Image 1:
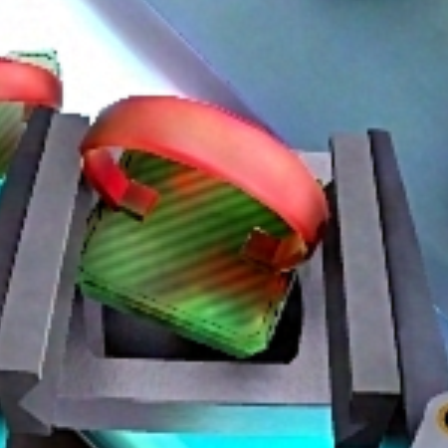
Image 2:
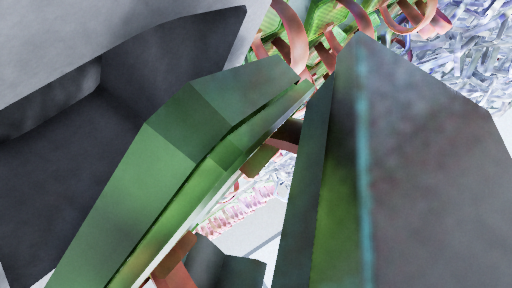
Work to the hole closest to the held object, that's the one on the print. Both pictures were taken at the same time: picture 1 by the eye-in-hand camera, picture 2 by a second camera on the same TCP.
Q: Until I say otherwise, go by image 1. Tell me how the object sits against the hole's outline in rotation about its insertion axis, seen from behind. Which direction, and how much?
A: Clockwise, 20 degrees

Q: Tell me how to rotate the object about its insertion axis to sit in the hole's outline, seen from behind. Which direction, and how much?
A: Counterclockwise, 20 degrees

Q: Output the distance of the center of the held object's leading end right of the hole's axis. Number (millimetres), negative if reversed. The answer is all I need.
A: +1.1

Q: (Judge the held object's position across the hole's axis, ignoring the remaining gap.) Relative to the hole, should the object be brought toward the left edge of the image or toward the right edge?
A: It should be brought toward the left edge.

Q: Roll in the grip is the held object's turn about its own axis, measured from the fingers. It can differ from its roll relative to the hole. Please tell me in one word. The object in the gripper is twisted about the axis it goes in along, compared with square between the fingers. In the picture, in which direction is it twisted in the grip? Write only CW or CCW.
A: CW

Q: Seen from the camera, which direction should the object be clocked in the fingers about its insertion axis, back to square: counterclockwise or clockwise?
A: counterclockwise

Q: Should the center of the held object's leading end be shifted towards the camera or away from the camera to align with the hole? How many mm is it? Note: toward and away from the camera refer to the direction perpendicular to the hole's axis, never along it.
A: Towards, 3.1 mm

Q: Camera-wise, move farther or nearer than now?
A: Nearer
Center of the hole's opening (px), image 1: [195, 267]
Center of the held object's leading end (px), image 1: [197, 244]
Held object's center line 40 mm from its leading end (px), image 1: [202, 156]
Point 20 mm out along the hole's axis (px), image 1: [190, 233]
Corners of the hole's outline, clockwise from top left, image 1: [92, 177], [310, 183], [310, 364], [74, 356]
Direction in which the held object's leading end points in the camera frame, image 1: [-0.11, 0.43, 0.89]
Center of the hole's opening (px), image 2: [130, 154]
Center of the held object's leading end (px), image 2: [168, 166]
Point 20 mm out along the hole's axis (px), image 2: [223, 235]
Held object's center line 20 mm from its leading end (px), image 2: [257, 246]
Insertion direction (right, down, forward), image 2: [-0.77, -0.63, 0.11]
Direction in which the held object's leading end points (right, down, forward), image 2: [-0.75, -0.66, 0.04]
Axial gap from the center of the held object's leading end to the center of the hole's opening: 5.6 mm
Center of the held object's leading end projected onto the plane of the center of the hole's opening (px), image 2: [144, 146]
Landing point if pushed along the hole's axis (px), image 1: [198, 253]

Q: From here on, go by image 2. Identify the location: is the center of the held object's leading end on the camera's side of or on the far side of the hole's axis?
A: Far side

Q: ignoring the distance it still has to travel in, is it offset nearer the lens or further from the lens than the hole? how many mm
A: further from the lens, 2.1 mm
